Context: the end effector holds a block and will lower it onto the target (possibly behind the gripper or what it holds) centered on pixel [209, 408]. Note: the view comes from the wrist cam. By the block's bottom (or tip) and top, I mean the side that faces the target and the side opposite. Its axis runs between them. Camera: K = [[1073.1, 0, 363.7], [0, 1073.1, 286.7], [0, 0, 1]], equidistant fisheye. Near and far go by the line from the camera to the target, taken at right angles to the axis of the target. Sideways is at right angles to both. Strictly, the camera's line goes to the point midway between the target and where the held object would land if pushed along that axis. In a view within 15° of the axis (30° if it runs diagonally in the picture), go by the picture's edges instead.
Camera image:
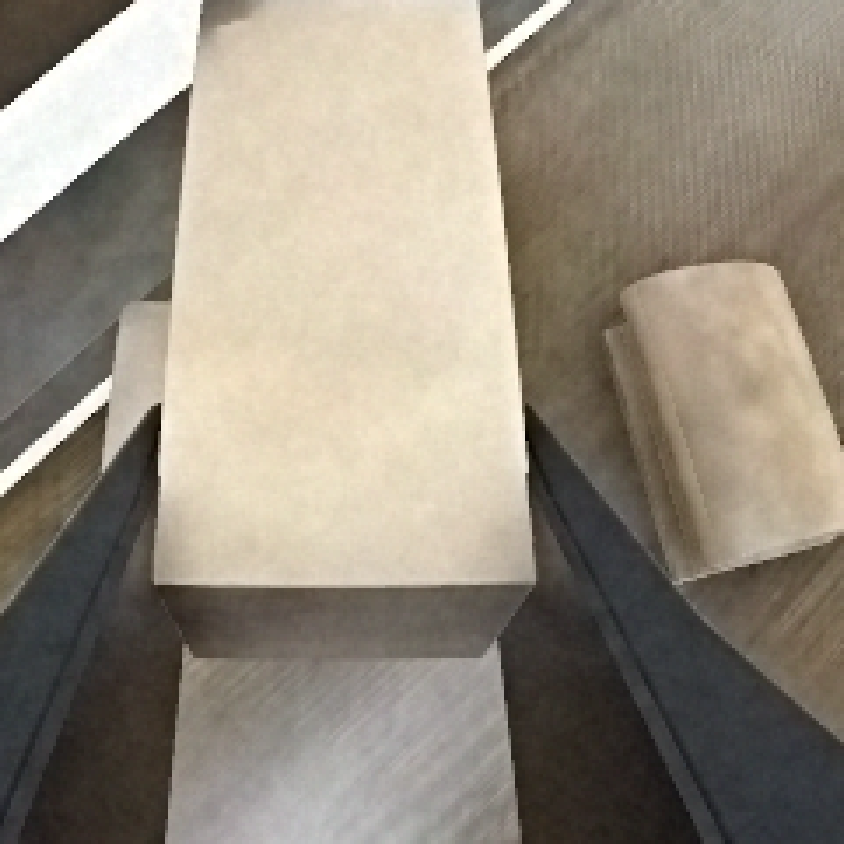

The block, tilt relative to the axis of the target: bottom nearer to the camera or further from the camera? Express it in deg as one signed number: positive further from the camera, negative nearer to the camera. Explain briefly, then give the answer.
Bottom at [336, 383]
20 mm back along its center line: [339, 290]
If it were straight, that would be at [327, 319]
The difference has a component of 24.4 px further from the camera
At about 10.02 px/mm, that's 24.4 / 10.02 = 2.4 mm
Its top leans asin(2.4 / 20) = 7° that way, so its bottom points nearer to the camera
Final answer: -7
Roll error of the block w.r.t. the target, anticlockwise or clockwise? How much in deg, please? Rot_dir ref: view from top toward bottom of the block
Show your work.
Across its bottom, its midline runs from [205, 382] to [466, 383]
Matched to the target, that would run from [205, 376] to [466, 390]
So it's rolled about 3° anticlockwise
Final answer: anticlockwise, 3 deg
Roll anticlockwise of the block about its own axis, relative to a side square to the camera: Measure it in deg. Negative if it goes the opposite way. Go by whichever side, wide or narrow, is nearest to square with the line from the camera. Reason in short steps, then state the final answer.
Across its bottom, its midline runs from [205, 382] to [466, 383]
Square to the camera, that would run from [205, 378] to [466, 388]
So it's rolled about 2° anticlockwise
Final answer: 2
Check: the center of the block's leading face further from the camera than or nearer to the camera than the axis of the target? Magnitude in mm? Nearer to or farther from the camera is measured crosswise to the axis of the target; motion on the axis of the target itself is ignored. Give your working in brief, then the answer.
Bottom at [336, 383], target at [209, 408]
Gap along the axis ≈ 22.3 mm
Pushed straight on, it lands at [343, 434]
Its miss has a component of 69.7 px nearer to the camera
Scale that way ≈ 7.34 px/mm
Offset = 69.7 / 7.34 = 9.5 mm
Final answer: nearer, 9.5 mm
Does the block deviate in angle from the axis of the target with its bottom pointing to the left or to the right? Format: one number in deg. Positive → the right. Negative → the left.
-6
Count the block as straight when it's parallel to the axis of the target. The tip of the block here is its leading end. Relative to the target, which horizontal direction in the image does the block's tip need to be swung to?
Right
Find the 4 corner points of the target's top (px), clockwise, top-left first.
[119, 297], [323, 303], [311, 529], [93, 516]
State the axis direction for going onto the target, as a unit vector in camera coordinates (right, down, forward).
[0.02, 0.38, 0.92]
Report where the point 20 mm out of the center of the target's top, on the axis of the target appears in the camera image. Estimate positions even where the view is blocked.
[183, 360]
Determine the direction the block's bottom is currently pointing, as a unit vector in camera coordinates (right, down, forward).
[-0.04, 0.52, 0.86]
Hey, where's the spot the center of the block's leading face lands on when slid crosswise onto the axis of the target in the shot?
[179, 354]
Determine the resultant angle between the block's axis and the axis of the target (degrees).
9 deg
